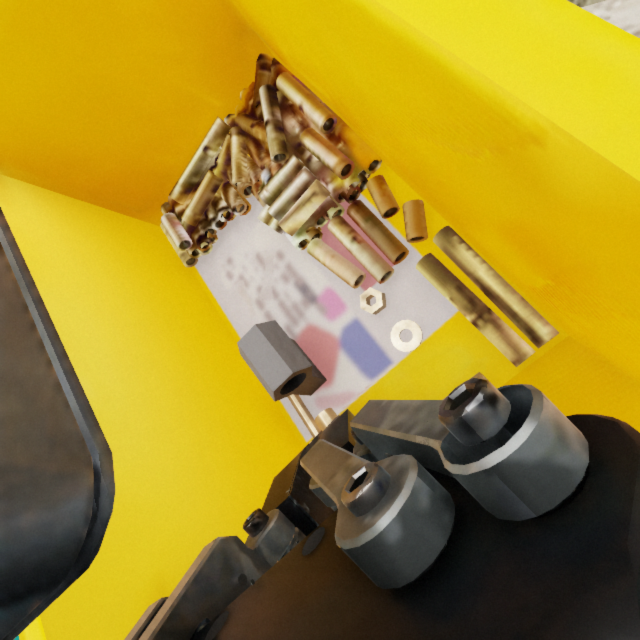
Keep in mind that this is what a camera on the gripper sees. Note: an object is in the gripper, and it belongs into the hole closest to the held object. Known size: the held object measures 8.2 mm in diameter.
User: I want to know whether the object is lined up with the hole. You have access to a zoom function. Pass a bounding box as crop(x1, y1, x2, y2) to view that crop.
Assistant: crop(250, 330, 350, 430)
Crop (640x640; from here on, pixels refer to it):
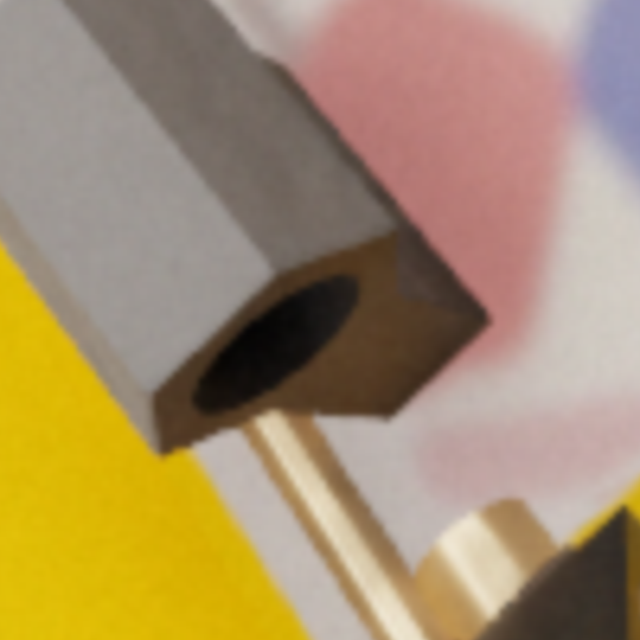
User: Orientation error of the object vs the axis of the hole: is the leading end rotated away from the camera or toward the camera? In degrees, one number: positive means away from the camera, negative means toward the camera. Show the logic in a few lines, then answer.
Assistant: If it were straight, the object would be seen about 77° from end-on
It's seen about 70° from end-on
Its tail end leans 77 - 70 = 7° toward the camera, so its leading end points away from the camera
Answer: 7
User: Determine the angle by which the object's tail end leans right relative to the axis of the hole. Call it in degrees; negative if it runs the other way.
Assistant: -1
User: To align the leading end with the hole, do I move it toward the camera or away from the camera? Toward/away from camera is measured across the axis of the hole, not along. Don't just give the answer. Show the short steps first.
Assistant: Leading end at [470, 544], hole at [278, 345]
Gap along the axis ≈ 14.9 mm
Pushed straight in, it lands at [326, 359]
Its miss has a component of 41.7 px away from the camera
Scale that way ≈ 5.22 px/mm
Offset = 41.7 / 5.22 = 8.0 mm
Answer: toward
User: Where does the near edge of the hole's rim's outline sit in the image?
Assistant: [255, 317]
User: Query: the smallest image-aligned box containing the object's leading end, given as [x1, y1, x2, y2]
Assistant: [413, 497, 526, 592]
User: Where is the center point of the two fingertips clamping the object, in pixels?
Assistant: [552, 626]
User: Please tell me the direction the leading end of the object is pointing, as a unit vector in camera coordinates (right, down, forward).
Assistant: [-0.57, -0.64, 0.52]
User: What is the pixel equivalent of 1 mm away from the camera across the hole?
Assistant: 5.5
